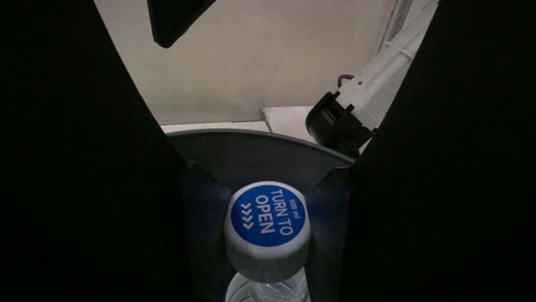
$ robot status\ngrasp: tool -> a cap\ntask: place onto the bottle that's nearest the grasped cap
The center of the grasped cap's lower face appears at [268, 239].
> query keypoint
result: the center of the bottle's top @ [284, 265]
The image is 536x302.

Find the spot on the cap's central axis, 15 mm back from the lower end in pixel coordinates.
[268, 214]

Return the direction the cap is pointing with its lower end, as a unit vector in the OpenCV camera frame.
[0.00, 0.78, 0.63]

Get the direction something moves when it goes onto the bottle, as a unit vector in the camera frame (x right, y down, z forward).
[-0.09, 0.78, 0.62]

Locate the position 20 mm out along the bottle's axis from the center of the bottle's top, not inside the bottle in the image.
[290, 243]

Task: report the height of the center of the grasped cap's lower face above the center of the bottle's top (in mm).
34 mm

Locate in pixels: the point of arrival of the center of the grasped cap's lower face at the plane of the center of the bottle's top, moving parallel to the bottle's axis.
[261, 280]

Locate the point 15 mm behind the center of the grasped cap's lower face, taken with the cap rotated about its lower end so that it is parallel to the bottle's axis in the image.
[272, 214]

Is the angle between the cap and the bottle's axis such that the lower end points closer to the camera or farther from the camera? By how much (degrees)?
farther, 2 degrees

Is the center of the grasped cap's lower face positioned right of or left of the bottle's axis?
left

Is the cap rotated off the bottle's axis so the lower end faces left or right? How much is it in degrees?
right, 5 degrees

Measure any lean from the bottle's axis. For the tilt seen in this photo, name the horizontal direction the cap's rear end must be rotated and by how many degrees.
Right, 5°

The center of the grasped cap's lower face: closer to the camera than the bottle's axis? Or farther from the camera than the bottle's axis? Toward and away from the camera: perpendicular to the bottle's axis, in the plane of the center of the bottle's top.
closer

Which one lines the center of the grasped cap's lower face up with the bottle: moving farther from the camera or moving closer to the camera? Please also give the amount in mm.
farther, 10 mm

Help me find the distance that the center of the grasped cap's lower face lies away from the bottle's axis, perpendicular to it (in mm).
13 mm
